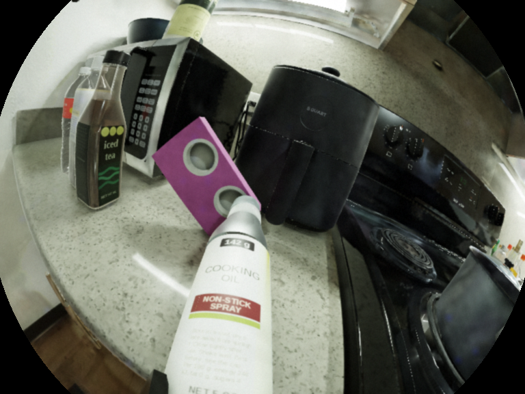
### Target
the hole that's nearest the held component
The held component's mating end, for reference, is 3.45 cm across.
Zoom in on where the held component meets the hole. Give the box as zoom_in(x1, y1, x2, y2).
zoom_in(180, 170, 300, 290)
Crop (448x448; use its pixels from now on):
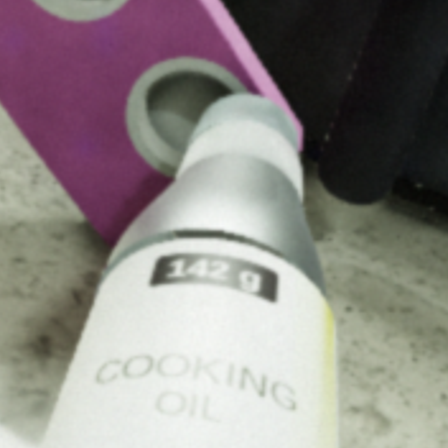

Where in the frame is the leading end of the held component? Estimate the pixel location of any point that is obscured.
(247, 139)

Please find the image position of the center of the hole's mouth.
(191, 122)

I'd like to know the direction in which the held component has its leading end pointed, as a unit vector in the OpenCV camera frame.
[0.01, -0.42, 0.91]

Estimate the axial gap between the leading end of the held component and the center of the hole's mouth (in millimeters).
8.0 mm

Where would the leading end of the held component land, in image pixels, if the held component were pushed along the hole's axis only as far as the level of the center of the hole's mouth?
(249, 129)

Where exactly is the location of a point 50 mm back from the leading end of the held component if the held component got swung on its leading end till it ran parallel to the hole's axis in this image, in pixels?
(231, 219)
